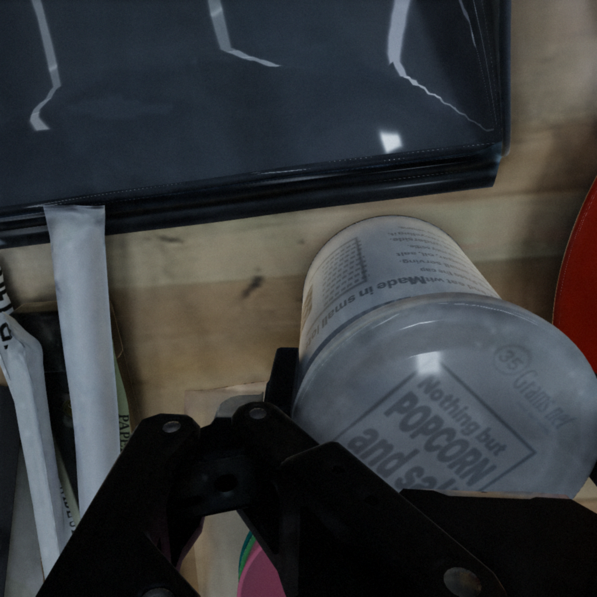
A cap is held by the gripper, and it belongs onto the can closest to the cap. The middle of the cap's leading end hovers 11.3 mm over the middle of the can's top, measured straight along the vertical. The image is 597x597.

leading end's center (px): [437, 427]
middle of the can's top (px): [422, 414]
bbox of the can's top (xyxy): [294, 295, 556, 512]
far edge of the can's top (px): [451, 510]
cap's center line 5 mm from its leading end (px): [441, 439]
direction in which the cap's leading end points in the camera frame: [0.04, -0.37, 0.93]
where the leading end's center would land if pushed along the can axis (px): [429, 403]
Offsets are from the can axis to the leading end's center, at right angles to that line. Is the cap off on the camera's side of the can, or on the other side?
the camera's side
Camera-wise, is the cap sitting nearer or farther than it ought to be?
nearer
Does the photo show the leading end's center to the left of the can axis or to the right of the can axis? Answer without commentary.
right
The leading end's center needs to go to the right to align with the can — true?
no
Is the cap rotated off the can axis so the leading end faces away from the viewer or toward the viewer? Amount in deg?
away, 1°
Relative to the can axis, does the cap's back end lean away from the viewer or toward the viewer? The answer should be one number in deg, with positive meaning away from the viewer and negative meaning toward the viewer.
-1
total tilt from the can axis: 1°
